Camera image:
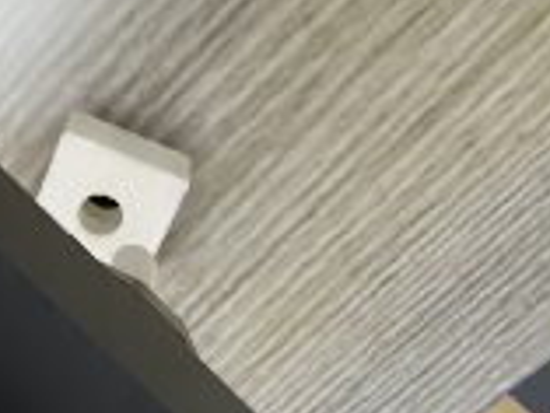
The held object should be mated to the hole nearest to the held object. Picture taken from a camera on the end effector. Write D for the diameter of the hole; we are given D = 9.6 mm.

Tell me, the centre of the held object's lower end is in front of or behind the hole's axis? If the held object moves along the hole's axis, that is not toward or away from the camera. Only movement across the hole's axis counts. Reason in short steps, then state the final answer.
Leading end at x=133, y=263, hole at x=100, y=215
Gap along the axis ≈ 23.9 mm
Pushed straight in, it lands at x=141, y=215
Its miss has a component of 9.8 px toward the viewer
Scale that way ≈ 4.25 px/mm
Offset = 9.8 / 4.25 = 2.3 mm
=> in front
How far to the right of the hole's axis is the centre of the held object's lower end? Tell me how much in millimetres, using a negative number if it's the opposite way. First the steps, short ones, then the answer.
Leading end at x=133, y=263, hole at x=100, y=215
Gap along the axis ≈ 23.9 mm
Pushed straight in, it lands at x=141, y=215
Its miss has a component of 40.5 px to the right
Scale that way ≈ 4.65 px/mm
Offset = 40.5 / 4.65 = 8.7 mm
=> 8.7
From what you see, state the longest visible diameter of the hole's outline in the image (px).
45 px
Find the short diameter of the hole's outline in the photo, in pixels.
41 px
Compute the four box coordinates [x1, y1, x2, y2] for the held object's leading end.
[110, 242, 156, 284]
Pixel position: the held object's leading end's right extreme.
x=155, y=268
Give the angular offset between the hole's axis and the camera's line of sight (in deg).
24°
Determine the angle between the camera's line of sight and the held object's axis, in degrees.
25°
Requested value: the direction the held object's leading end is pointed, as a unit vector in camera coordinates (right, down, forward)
[0.08, -0.36, 0.93]
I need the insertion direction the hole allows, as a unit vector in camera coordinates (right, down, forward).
[0.12, -0.39, 0.91]
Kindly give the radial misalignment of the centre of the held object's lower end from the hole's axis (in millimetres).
9.0 mm
